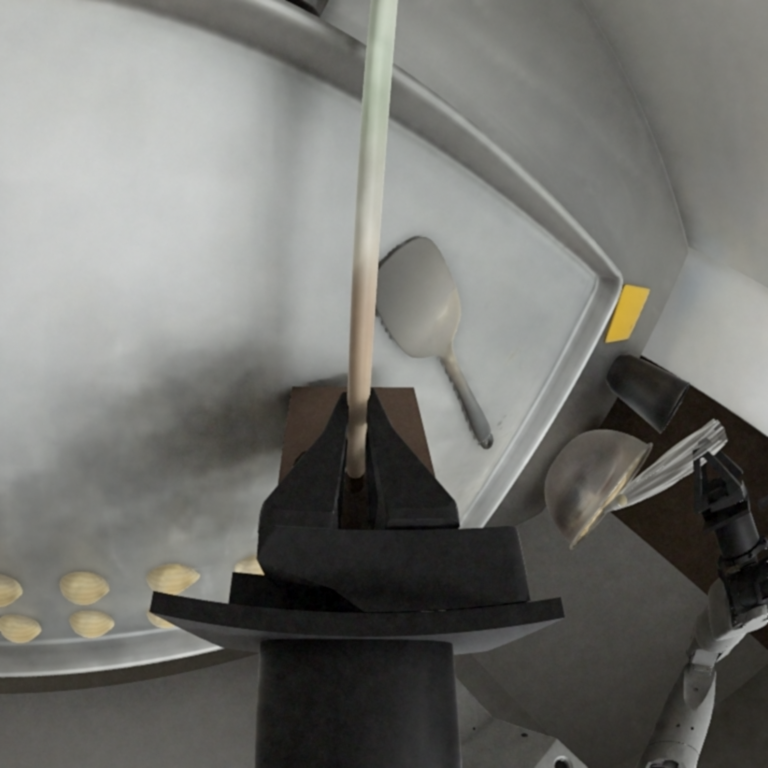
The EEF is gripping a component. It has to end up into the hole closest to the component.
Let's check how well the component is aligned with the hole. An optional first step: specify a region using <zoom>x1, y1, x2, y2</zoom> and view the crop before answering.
<zoom>230, 250, 490, 510</zoom>
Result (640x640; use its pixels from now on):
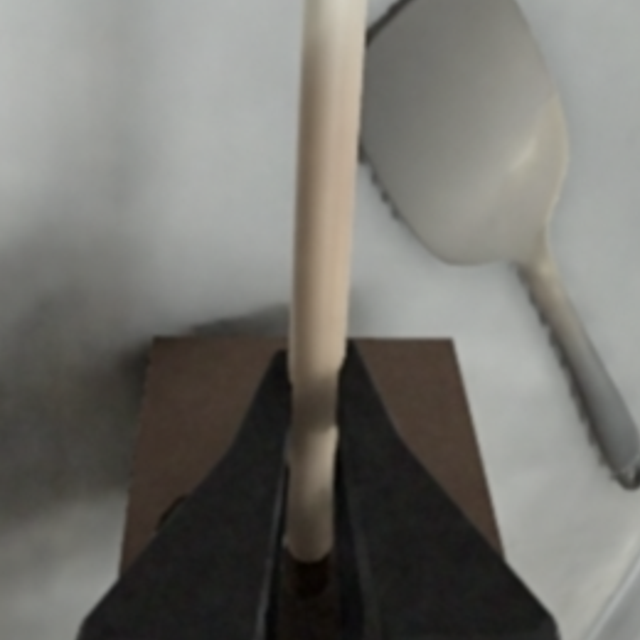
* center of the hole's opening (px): (310, 544)
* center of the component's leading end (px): (309, 538)
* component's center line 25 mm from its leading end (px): (313, 426)
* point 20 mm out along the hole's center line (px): (313, 467)
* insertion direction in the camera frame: [-0.07, 0.81, 0.58]
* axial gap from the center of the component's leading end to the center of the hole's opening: 1.3 mm
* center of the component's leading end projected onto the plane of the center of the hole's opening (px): (309, 543)
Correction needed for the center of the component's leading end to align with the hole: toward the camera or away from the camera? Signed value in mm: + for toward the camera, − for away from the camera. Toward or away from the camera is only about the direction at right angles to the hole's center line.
0.2
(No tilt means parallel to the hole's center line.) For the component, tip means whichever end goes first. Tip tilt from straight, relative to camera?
7.8° toward the camera.
